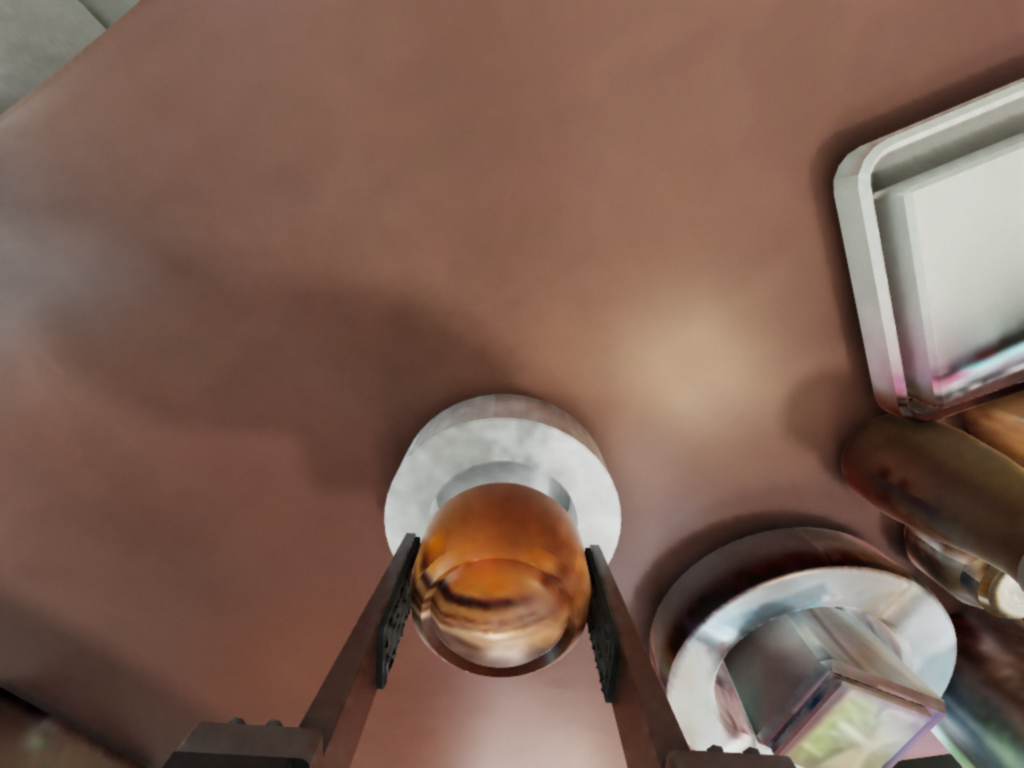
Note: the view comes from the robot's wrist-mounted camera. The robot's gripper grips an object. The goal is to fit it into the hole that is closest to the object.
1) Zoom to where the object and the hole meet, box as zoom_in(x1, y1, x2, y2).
zoom_in(350, 380, 680, 710)
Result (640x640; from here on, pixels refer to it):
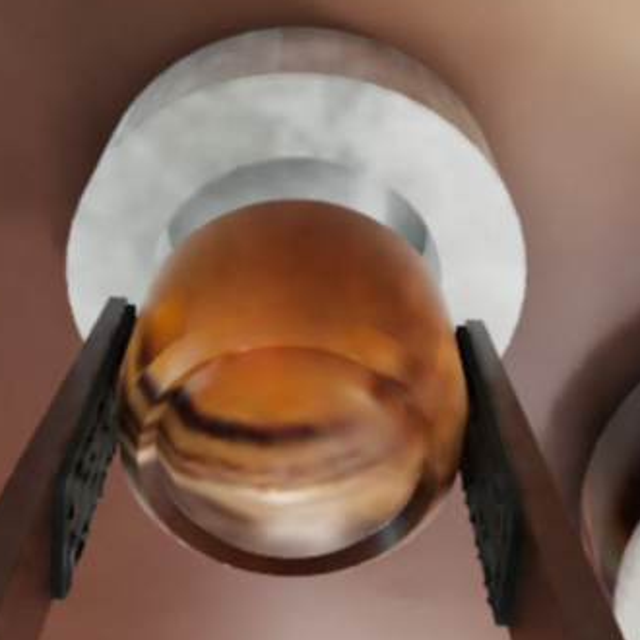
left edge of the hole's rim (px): (151, 283)
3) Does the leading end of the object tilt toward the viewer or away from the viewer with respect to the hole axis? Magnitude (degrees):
1° toward
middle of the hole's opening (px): (296, 286)
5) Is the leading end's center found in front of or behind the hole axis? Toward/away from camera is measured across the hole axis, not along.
in front
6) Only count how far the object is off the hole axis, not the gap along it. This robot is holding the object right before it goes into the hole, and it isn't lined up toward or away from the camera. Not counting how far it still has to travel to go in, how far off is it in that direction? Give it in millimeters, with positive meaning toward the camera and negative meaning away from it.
+6 mm
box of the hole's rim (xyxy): [151, 156, 440, 402]
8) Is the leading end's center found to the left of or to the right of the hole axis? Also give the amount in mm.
0 mm
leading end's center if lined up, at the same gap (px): (295, 342)
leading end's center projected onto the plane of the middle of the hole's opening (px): (297, 265)
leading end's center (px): (296, 319)
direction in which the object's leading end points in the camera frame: [0.01, -0.32, 0.95]
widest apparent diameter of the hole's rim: 290 px
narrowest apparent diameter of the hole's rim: 245 px
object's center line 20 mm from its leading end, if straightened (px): (294, 386)
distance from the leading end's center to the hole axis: 6 mm
